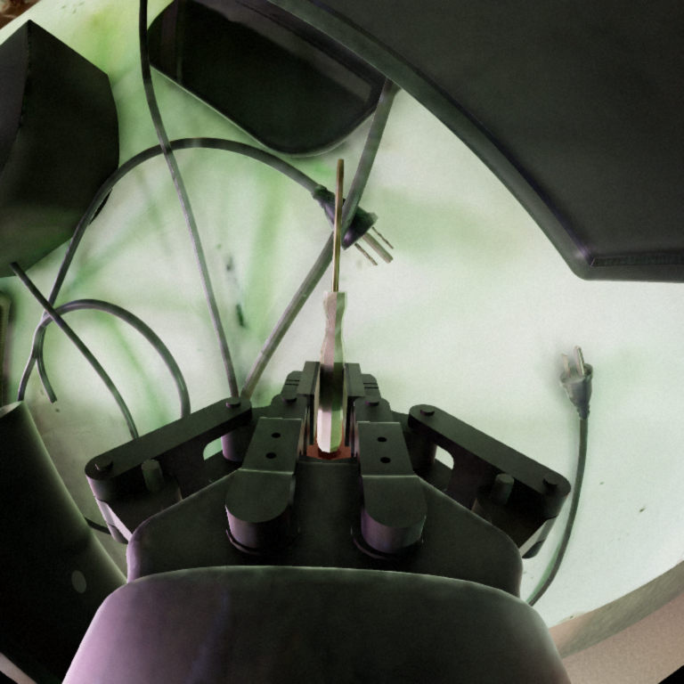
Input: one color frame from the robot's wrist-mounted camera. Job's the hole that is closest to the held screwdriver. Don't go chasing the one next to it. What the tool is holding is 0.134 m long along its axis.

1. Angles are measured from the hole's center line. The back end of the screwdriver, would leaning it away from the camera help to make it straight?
Yes
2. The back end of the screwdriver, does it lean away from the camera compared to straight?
No
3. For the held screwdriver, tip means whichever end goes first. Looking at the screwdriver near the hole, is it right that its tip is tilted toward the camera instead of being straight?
No
